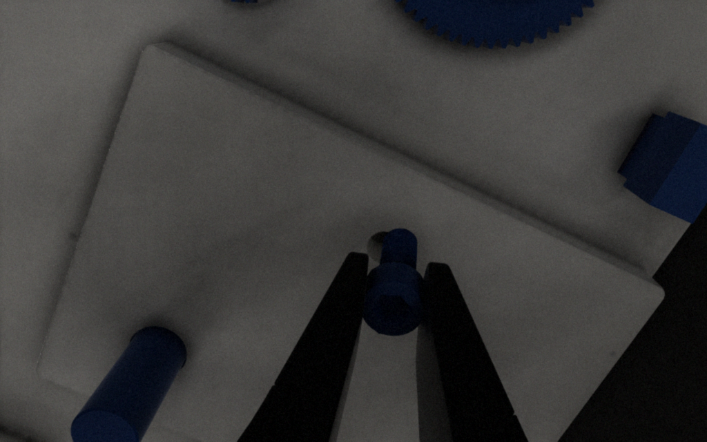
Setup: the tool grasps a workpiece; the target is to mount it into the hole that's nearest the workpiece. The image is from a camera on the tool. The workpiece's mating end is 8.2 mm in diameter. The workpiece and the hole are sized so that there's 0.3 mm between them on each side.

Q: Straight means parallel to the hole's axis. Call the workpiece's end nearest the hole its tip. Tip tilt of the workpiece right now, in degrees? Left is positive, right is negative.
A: -5°

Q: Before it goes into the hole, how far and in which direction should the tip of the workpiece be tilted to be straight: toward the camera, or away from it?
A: 5° away from the camera

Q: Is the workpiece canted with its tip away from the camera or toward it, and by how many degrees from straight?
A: Tip toward the camera, 5°

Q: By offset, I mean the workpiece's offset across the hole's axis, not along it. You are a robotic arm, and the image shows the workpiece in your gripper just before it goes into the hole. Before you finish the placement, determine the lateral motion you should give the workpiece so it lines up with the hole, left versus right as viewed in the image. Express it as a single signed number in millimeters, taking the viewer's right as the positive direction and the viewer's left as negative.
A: -4.2 mm

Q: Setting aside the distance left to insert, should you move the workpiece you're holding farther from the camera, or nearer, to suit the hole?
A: Farther

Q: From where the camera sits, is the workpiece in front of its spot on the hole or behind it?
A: in front
